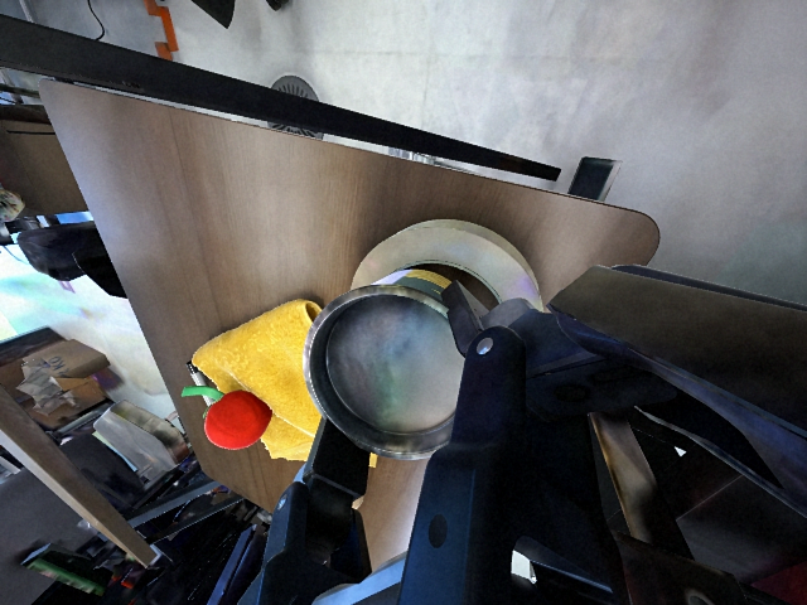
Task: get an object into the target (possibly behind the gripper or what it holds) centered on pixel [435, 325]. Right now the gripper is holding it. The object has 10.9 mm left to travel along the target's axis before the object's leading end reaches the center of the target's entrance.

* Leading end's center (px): [415, 326]
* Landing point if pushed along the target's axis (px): [420, 317]
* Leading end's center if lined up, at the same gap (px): [430, 336]
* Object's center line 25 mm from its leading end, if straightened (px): [399, 354]
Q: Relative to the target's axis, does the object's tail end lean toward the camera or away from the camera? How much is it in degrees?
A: Toward, 15 degrees
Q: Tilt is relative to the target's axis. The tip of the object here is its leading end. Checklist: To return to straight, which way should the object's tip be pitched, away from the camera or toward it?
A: The tip should be pitched 15° toward the camera.
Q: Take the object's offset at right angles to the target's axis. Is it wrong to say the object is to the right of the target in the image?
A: Yes
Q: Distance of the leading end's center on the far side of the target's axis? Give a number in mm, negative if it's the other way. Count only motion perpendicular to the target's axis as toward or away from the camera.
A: -0.9
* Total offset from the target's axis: 9.9 mm
